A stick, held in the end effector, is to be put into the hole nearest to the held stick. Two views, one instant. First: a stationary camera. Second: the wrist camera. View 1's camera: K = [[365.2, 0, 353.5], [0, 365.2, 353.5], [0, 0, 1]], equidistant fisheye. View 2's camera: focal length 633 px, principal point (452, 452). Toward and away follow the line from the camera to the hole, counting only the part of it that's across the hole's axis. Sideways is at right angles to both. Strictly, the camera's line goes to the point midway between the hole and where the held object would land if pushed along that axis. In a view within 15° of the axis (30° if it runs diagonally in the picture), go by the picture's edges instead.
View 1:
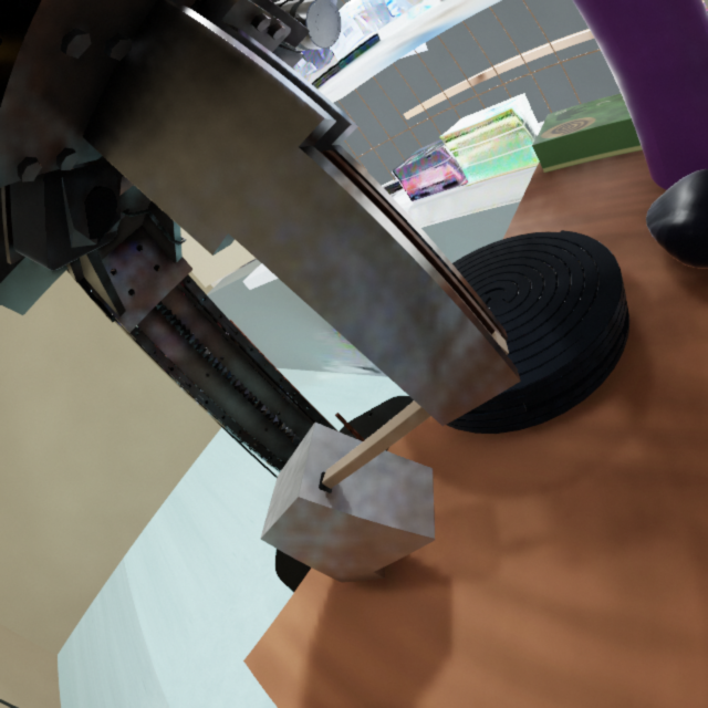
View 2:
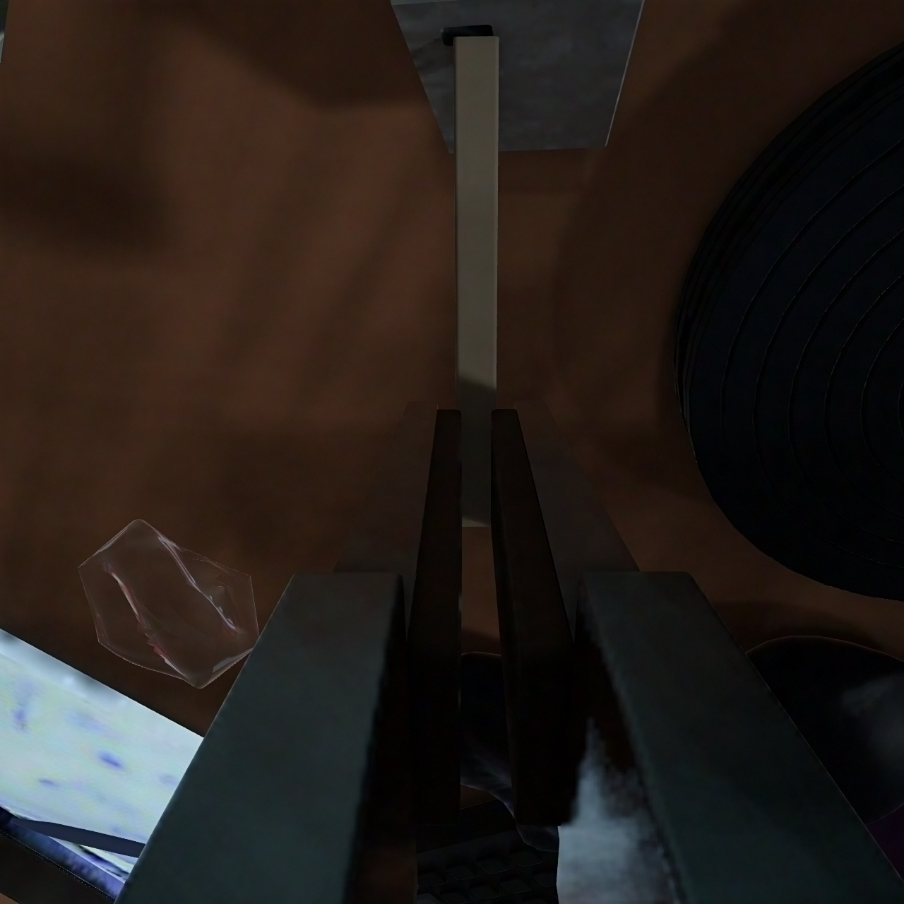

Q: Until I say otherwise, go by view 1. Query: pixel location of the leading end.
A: (328, 478)
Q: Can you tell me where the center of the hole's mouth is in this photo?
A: (326, 482)
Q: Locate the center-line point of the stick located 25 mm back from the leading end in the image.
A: (390, 433)
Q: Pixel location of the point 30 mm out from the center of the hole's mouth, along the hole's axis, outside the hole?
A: (386, 417)
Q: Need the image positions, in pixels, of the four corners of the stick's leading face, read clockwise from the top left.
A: (326, 468), (335, 474), (331, 489), (321, 483)
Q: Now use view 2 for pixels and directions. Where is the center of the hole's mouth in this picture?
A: (467, 35)
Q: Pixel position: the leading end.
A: (475, 41)
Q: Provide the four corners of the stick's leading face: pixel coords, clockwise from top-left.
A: (453, 36), (499, 36), (497, 46), (453, 47)
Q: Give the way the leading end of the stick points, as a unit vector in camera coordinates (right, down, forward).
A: [-0.01, -0.97, -0.24]
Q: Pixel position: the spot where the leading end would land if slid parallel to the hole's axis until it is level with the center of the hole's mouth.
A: (475, 36)
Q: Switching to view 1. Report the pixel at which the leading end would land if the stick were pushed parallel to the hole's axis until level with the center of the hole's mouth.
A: (328, 479)
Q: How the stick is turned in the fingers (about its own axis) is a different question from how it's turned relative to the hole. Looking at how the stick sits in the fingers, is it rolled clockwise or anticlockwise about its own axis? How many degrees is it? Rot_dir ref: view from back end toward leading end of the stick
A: 1 degree clockwise
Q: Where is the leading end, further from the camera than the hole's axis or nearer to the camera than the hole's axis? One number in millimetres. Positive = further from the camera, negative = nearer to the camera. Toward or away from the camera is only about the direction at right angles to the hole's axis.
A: +1.0
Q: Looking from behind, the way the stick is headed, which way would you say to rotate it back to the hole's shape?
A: Counterclockwise.
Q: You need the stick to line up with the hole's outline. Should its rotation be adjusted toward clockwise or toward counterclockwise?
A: It should be adjusted toward counterclockwise.
